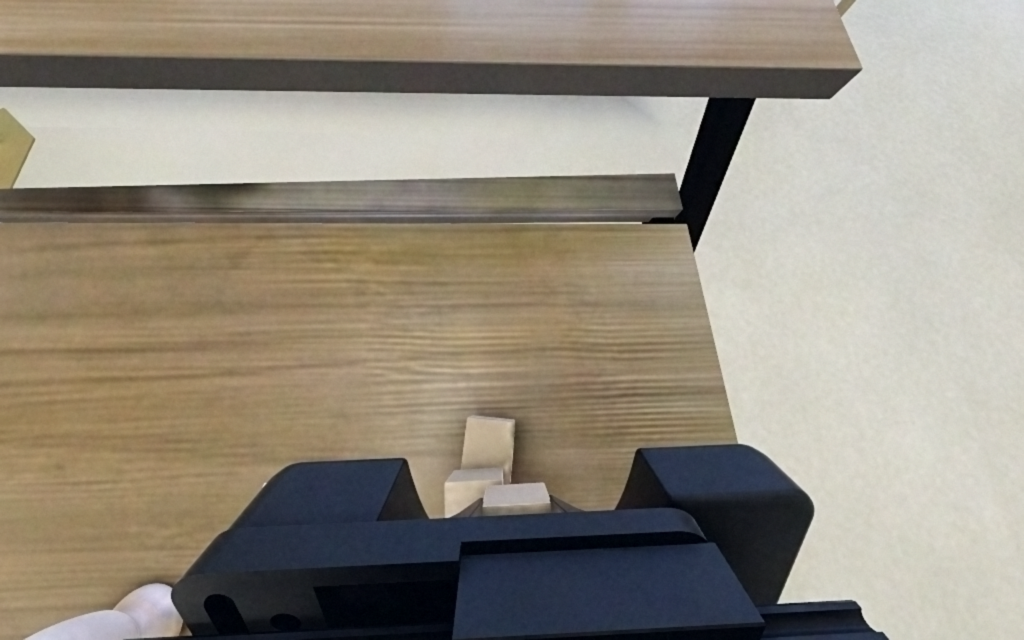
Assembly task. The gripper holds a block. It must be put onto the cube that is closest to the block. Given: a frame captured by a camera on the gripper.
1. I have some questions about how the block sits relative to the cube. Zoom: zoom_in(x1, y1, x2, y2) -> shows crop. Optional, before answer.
zoom_in(420, 410, 630, 620)
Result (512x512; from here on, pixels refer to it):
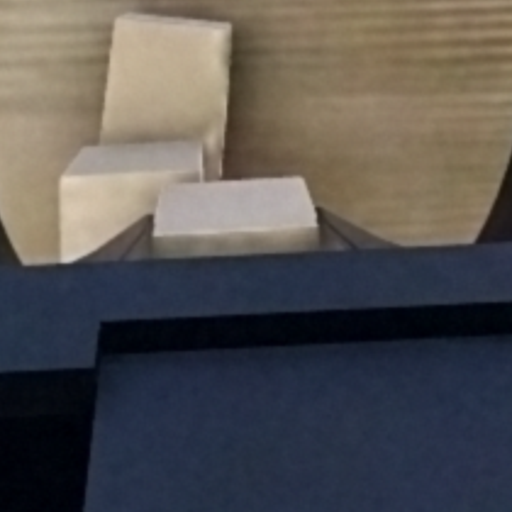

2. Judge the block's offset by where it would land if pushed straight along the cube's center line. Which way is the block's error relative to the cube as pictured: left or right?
Right

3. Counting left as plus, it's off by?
-20.7 mm

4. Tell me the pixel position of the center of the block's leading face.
(235, 260)

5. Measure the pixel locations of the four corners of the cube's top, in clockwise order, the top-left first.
(58, 176), (202, 168), (208, 331), (58, 341)

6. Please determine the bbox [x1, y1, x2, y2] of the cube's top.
[58, 168, 208, 341]

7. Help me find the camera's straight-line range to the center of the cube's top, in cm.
18.3 cm

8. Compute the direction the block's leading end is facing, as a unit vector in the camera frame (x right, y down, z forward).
[-0.02, 0.22, 0.98]

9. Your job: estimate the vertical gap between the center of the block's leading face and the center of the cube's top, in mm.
1.6 mm

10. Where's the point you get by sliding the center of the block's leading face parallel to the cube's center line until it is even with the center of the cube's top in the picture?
(235, 257)
